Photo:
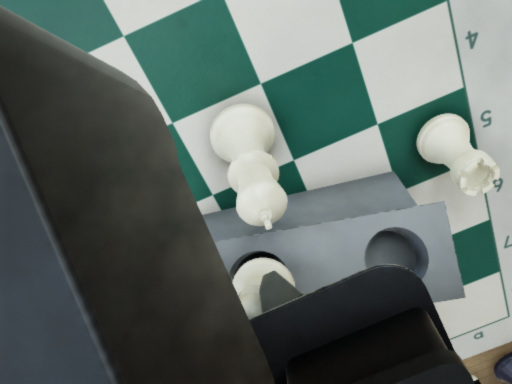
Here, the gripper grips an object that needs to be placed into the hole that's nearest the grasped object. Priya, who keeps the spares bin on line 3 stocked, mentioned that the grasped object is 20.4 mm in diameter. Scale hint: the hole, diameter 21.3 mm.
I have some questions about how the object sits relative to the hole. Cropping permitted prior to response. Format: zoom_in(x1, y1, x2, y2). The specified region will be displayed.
zoom_in(210, 210, 360, 360)
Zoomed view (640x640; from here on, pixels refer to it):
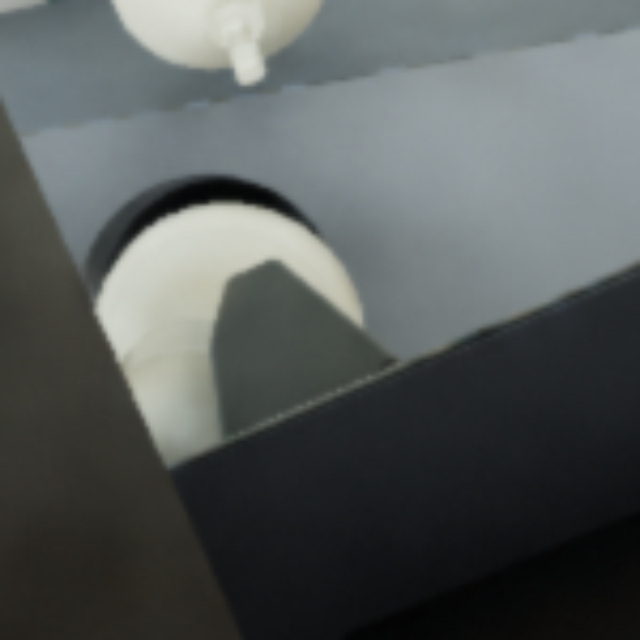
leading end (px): [231, 332]
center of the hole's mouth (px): [208, 308]
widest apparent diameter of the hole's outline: 271 px
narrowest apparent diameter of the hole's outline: 265 px
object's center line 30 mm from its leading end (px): [179, 454]
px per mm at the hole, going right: 12.5
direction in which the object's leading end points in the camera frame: [0.12, -0.09, 0.99]

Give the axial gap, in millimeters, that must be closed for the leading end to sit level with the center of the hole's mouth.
Hard to tell from nearly end-on: about 3 to 23 mm. A side view would help.
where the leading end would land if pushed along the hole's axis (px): [236, 328]

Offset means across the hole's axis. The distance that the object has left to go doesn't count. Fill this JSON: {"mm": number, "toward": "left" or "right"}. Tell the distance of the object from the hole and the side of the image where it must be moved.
{"mm": 2.2, "toward": "left"}

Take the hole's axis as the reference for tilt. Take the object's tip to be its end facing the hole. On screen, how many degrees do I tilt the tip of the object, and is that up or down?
12°, down

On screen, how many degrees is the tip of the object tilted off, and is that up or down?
12°, up

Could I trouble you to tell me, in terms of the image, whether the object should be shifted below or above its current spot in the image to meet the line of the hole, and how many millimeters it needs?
Above, 1.6 mm

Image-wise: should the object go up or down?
Up
